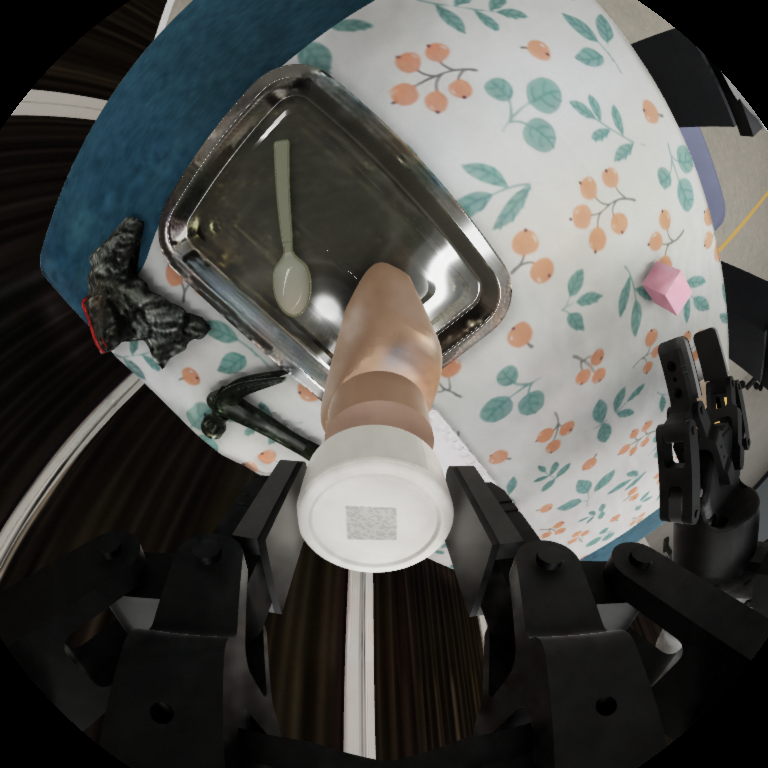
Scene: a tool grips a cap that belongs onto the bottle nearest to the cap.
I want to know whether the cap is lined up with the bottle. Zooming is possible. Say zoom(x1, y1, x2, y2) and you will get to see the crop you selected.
zoom(240, 370, 470, 600)
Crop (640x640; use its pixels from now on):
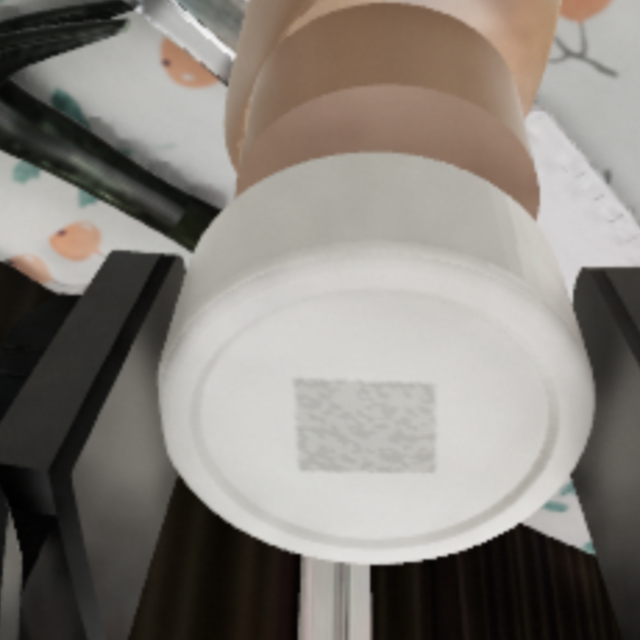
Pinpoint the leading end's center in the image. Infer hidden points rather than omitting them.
(374,322)
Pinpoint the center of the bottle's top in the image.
(387,211)
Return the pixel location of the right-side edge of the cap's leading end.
(564,315)
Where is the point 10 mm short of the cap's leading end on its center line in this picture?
(374,382)
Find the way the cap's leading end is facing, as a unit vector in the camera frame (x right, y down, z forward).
[-0.03, -0.32, 0.95]
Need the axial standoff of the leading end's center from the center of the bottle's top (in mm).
15.9
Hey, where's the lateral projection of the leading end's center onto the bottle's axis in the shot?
(390,312)
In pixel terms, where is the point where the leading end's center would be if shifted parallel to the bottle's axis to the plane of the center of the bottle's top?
(373,221)
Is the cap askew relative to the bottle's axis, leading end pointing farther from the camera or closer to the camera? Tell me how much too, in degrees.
13° farther
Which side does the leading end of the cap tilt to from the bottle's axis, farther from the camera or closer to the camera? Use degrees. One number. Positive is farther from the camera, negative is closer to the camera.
+13
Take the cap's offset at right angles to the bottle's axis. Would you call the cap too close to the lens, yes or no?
No
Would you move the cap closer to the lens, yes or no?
Yes
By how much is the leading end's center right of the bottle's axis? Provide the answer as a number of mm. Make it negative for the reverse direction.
-1.7
